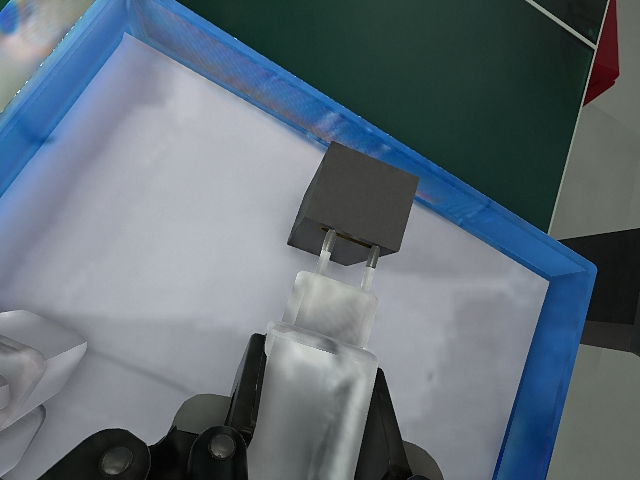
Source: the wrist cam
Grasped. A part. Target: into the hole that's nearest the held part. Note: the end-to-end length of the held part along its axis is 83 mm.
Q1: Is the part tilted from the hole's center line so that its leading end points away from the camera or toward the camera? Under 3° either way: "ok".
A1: ok

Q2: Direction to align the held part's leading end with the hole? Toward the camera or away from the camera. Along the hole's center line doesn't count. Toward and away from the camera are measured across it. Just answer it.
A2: away

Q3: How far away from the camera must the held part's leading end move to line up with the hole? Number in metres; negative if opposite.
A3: 0.0063

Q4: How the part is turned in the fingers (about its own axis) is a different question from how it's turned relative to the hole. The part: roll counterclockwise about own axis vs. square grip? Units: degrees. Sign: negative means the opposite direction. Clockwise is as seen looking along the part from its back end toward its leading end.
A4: 3

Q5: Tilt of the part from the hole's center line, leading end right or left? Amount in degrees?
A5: 1° left

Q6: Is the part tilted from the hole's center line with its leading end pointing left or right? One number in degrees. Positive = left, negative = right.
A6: 1

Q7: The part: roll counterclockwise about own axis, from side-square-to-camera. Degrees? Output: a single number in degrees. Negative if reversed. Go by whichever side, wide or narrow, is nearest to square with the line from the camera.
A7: -13

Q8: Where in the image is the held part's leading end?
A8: [355, 237]

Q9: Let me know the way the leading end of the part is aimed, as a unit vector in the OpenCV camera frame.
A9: [0.30, -0.93, 0.23]

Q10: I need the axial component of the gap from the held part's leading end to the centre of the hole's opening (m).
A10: 0.0005

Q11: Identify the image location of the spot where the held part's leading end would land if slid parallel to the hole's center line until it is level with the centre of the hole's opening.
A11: [355, 236]

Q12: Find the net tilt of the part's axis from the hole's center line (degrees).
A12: 1
